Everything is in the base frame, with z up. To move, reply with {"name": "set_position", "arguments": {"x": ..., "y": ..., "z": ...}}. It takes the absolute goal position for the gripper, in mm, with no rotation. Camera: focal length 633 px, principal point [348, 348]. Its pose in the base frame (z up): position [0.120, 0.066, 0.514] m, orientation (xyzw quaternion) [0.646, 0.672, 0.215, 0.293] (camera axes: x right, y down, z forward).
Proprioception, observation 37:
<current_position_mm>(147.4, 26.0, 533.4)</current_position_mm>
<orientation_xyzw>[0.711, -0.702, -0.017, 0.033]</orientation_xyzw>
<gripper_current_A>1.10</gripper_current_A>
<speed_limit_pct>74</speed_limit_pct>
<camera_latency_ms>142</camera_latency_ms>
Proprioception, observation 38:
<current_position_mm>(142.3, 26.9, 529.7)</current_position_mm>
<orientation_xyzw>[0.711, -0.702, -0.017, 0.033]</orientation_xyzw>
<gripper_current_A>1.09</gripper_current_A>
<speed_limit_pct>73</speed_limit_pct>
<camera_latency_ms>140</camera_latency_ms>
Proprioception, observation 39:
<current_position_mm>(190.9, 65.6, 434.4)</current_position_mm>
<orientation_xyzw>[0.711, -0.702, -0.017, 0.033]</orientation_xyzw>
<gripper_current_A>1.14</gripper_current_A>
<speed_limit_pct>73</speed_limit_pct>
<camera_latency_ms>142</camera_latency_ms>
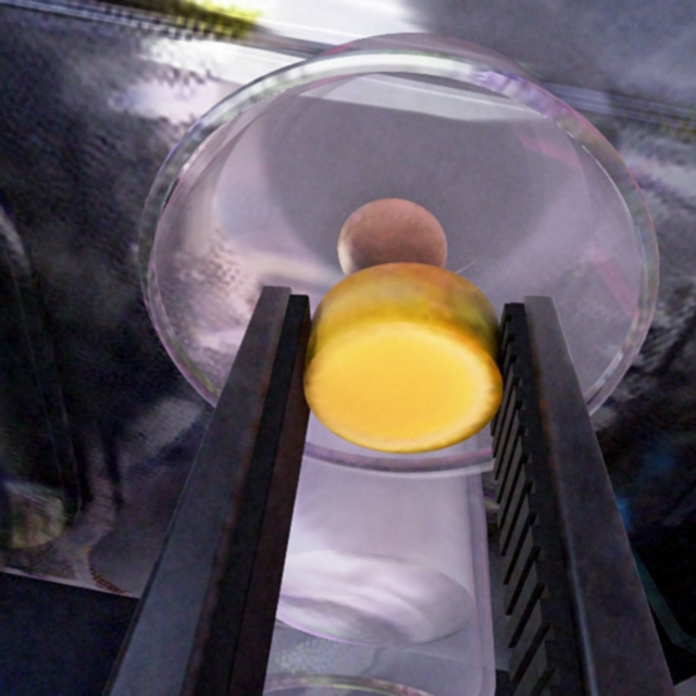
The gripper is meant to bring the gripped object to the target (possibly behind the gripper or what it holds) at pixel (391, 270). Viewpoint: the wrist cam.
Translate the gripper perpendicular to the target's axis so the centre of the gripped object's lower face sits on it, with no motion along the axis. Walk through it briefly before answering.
Now at (190.9, 65.6, 434.4)
Move by (7.4, -3.8, 0.0)
x: 190.9 + 7.4 = 198.3
y: 65.6 - 3.8 = 61.8
z: 434.4 + 0.0 = 434.4
So: {"name": "set_position", "arguments": {"x": 198.3, "y": 61.8, "z": 434.4}}

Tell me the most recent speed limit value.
73%

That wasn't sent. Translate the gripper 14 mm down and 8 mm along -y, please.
{"name": "set_position", "arguments": {"x": 190.9, "y": 57.6, "z": 420.4}}

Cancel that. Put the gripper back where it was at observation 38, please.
{"name": "set_position", "arguments": {"x": 142.3, "y": 26.9, "z": 529.7}}
